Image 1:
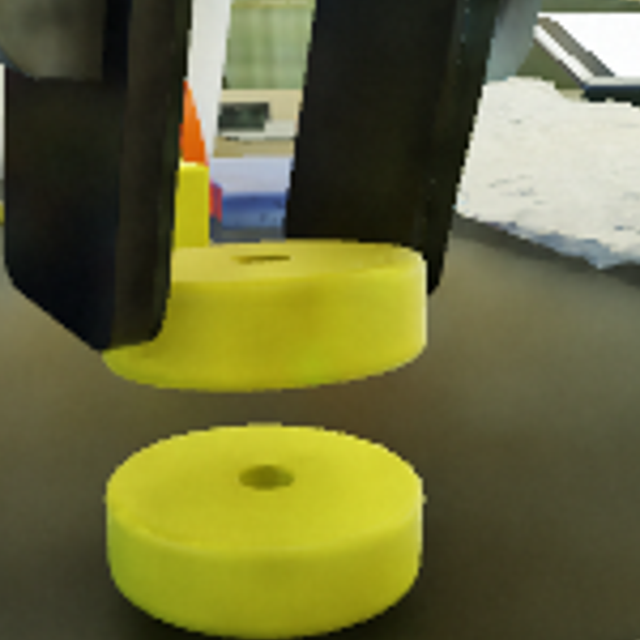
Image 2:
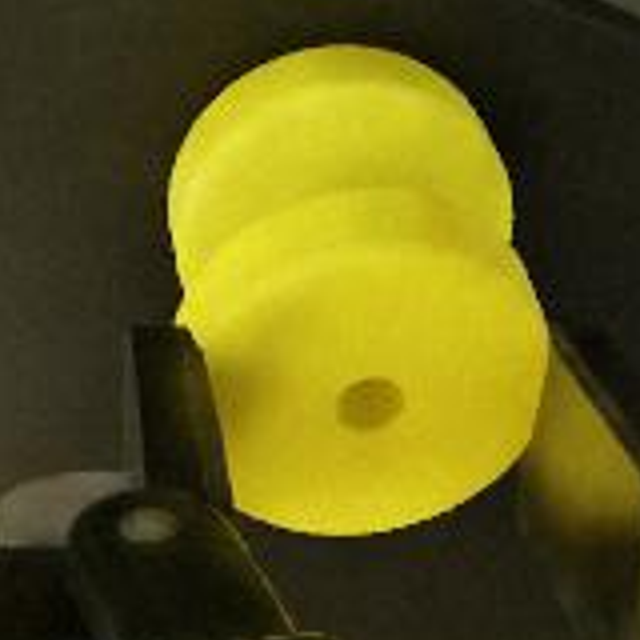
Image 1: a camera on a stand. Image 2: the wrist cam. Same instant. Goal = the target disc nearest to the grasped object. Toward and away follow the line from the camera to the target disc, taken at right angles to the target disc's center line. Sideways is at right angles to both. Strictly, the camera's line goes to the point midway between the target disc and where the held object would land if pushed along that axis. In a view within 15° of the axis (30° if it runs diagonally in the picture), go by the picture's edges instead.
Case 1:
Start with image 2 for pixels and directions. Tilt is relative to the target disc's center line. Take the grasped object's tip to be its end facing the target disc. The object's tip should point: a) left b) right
a

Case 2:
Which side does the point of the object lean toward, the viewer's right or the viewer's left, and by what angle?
The viewer's right, 2°

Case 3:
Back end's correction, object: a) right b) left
a

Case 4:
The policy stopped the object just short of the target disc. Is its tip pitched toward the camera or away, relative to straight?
Its tip is pitched toward the camera.

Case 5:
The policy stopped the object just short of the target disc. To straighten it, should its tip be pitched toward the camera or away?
Its tip should be pitched away from the camera.

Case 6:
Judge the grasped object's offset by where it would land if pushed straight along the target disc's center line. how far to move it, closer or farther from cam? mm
closer, 1.5 mm

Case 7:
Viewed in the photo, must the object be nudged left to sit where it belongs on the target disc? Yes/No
No

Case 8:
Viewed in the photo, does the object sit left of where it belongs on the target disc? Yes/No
Yes
